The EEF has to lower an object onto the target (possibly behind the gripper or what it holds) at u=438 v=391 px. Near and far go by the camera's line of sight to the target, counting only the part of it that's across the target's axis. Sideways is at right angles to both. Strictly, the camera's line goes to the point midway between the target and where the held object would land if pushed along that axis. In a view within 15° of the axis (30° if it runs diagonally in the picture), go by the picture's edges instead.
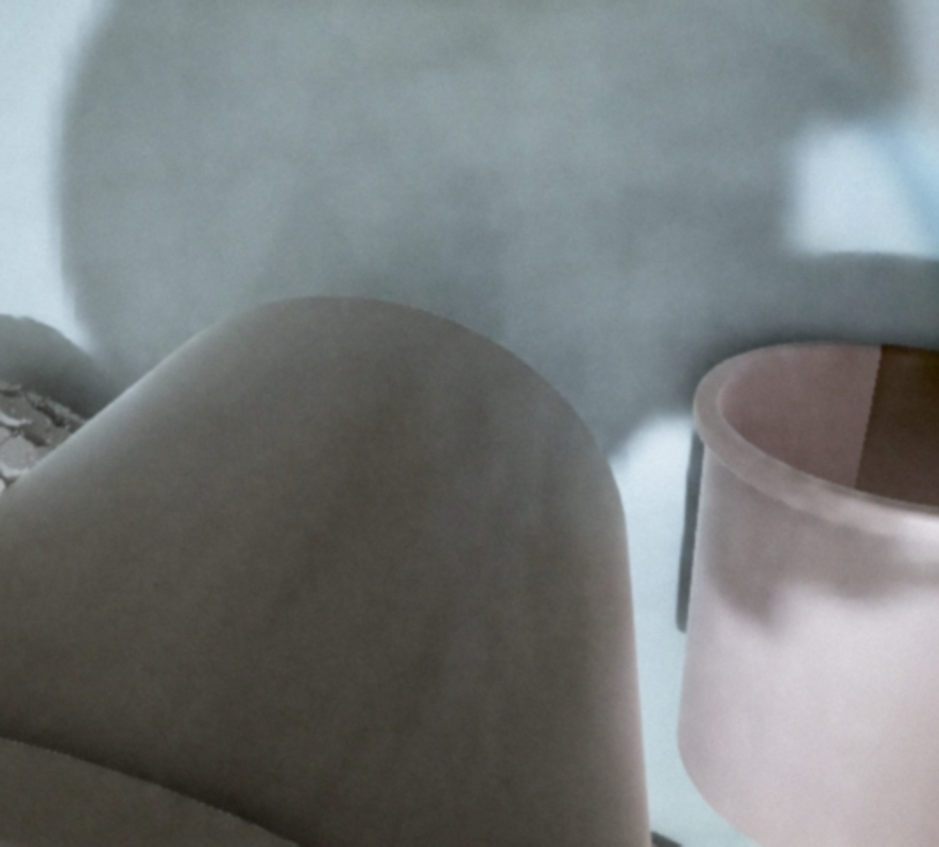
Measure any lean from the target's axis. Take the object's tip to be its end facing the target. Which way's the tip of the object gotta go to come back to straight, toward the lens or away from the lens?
Away
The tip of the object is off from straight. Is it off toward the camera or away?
toward
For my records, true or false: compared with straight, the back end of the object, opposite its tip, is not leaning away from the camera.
False
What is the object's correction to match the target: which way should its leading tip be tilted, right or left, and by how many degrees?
Right, 4 degrees
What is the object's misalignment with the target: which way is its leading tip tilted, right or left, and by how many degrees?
Left, 4 degrees
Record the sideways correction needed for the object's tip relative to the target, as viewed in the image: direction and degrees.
Right, 4°
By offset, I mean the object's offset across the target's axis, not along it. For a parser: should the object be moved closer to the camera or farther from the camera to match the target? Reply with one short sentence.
It should be moved closer to the camera.
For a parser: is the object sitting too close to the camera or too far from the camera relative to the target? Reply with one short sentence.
It is too far from the camera.
